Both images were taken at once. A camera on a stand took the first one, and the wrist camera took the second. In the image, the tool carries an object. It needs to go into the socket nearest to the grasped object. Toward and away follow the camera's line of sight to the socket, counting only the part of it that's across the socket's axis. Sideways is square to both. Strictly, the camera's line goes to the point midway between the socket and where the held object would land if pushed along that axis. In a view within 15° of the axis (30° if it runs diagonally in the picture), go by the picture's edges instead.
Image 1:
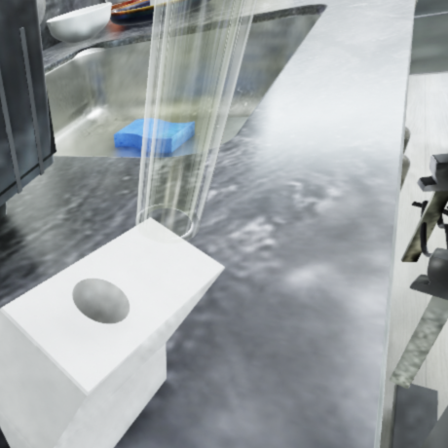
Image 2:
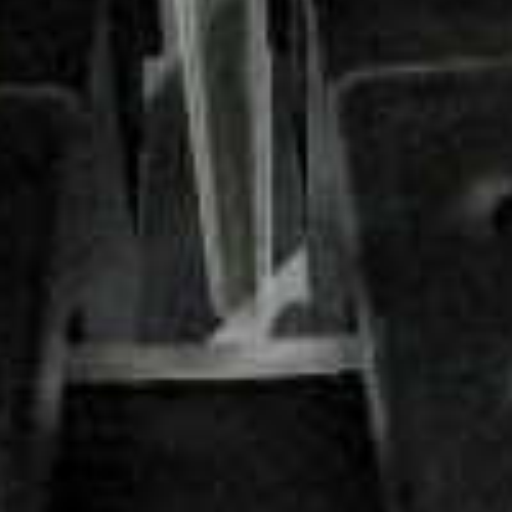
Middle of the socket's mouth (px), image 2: (300,331)
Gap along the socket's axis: 22 mm
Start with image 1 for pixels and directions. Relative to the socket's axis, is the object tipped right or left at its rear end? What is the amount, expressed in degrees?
Left, 15.2°
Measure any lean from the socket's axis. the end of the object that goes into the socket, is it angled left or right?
right
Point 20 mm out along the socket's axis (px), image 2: (266,308)
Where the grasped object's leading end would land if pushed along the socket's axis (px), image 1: (119,306)
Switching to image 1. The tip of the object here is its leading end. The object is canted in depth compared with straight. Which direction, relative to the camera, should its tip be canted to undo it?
Toward the camera
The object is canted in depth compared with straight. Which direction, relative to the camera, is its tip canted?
Away from the camera
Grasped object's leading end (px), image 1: (166,223)
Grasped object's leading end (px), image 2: (240,299)
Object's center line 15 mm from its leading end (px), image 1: (180,141)
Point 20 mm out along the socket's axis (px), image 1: (137,226)
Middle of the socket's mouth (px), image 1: (101,299)
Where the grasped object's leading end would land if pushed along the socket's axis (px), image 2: (281,326)
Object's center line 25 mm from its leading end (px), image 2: (238,258)
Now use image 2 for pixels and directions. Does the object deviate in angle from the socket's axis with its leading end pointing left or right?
Left
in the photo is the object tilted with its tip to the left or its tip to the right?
left
